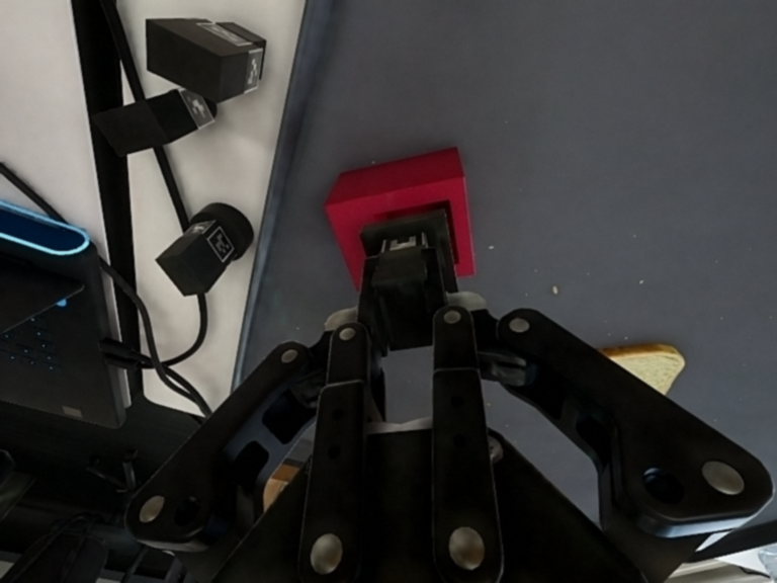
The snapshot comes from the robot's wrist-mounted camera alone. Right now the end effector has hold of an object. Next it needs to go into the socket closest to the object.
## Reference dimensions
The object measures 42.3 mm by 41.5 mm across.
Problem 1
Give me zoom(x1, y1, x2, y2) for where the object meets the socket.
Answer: zoom(240, 120, 550, 430)
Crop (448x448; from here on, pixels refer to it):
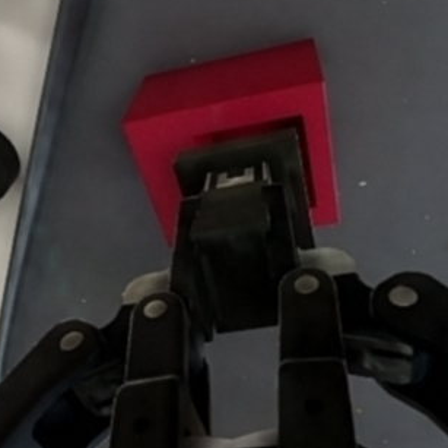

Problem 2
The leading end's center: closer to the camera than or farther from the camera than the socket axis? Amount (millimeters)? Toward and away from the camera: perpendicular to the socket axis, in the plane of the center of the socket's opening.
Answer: 4.2 mm closer

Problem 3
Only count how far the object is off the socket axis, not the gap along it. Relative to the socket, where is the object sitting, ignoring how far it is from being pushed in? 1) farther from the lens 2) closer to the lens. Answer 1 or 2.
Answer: 2

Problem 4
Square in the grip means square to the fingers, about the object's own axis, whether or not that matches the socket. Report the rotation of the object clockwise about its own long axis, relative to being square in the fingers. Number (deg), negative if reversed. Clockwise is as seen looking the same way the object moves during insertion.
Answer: -1.4

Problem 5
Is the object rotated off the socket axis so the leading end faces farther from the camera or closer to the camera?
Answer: Farther

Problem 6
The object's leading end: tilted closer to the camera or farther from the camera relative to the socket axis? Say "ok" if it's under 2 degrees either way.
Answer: Farther
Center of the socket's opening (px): (257, 173)
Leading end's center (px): (247, 192)
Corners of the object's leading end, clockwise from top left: (178, 150), (296, 126), (313, 232), (206, 250)
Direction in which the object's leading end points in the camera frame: [0.08, -0.49, 0.87]
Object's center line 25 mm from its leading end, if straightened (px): (245, 234)
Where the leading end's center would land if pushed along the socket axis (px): (249, 163)
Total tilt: 9.9 degrees
